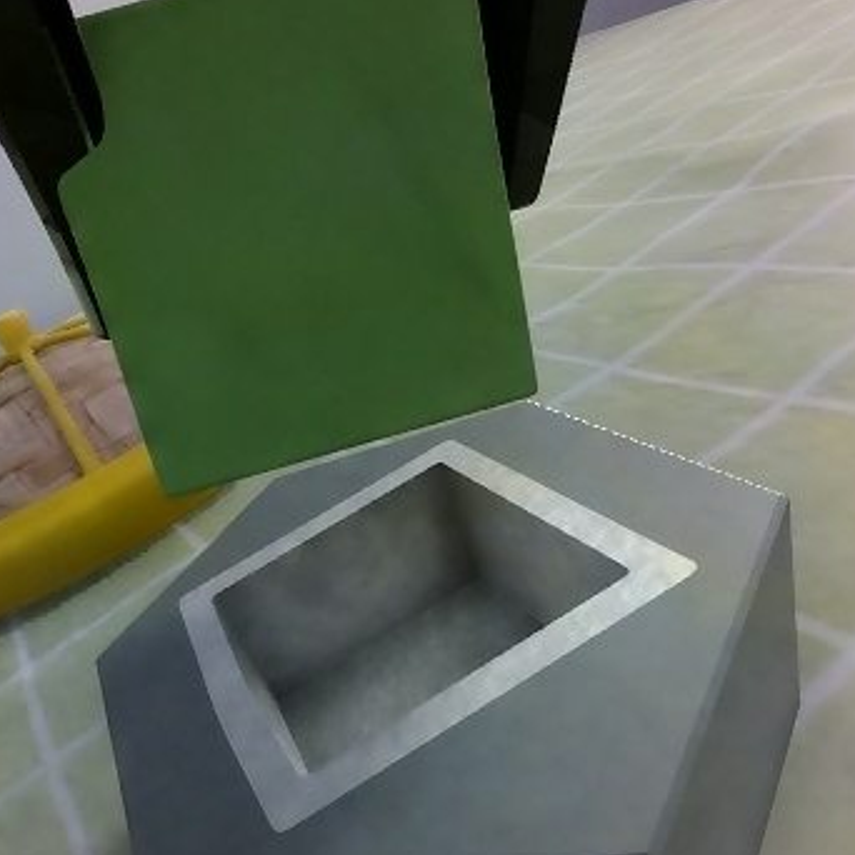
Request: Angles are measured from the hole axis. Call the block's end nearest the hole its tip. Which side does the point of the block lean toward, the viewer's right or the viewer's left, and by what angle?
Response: The viewer's left, 10°
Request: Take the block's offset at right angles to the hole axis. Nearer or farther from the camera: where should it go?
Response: nearer
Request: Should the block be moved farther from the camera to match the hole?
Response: No
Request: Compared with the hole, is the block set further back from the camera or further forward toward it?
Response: Further back
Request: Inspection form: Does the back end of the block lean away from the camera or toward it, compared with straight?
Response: The back end leans 8° away from the camera.
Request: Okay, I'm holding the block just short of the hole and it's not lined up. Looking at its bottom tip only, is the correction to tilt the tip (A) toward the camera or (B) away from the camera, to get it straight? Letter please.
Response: B
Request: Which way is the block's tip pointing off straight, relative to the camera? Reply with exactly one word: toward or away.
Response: toward
